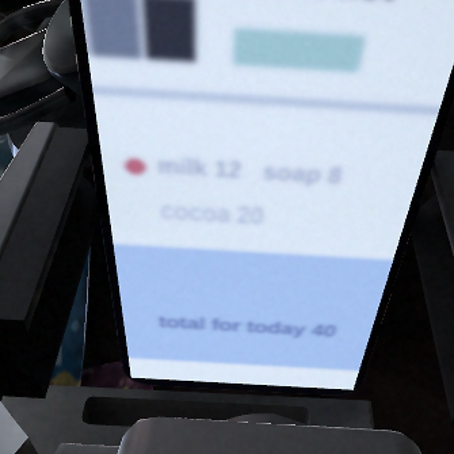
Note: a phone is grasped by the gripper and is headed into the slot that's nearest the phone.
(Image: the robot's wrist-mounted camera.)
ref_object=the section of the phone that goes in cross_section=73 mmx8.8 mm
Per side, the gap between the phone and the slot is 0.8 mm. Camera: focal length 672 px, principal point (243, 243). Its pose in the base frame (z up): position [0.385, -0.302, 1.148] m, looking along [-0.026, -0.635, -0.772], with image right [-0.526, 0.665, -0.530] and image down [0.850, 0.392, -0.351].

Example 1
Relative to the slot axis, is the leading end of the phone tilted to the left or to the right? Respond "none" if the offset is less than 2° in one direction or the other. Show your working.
Leading end at (242, 381)
50 mm back along its center line: (250, 276)
If it were straight, that would be at (249, 272)
The difference has a component of 1.2 px to the right
At about 3.85 px/mm, that's 1.2 / 3.85 = 0.3 mm
Its back end leans asin(0.3 / 50) = 0° that way
Answer: none
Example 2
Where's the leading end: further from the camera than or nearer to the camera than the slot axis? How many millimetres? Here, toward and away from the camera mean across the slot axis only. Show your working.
Leading end at (242, 381), slot at (196, 415)
Gap along the axis ≈ 17.8 mm
Pushed straight in, it lands at (239, 411)
Its miss has a component of 4.3 px further from the camera
Scale that way ≈ 2.67 px/mm
Offset = 4.3 / 2.67 = 1.6 mm
Answer: 1.6 mm further
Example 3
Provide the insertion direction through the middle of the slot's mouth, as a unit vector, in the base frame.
[0.61, -0.20, -0.77]
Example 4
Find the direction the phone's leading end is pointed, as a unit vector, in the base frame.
[0.59, -0.22, -0.77]
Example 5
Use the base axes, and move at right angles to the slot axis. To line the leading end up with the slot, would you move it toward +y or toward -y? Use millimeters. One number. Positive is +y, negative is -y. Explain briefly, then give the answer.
Move to the right ≈ -14.2 mm, along [-0.50, 0.66, -0.56]
Move further from the camera ≈ -1.6 mm, along [-0.61, -0.73, -0.30]
y: -14.2 × 0.66 + -1.6 × -0.73 = -8.2 mm
Answer: -8.2
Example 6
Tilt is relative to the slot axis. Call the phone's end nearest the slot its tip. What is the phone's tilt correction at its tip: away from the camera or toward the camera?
The tip needs 2° toward the camera.
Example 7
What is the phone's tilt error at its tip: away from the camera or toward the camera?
The tip is off by 2° away from the camera.
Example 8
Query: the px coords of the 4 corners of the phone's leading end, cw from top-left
(138, 364), (345, 376), (347, 398), (135, 386)
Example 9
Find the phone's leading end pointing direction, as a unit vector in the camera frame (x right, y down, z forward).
[-0.05, 0.69, 0.72]
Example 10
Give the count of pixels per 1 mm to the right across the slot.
3.0
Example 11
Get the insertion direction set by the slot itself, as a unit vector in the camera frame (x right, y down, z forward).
[-0.04, 0.71, 0.70]
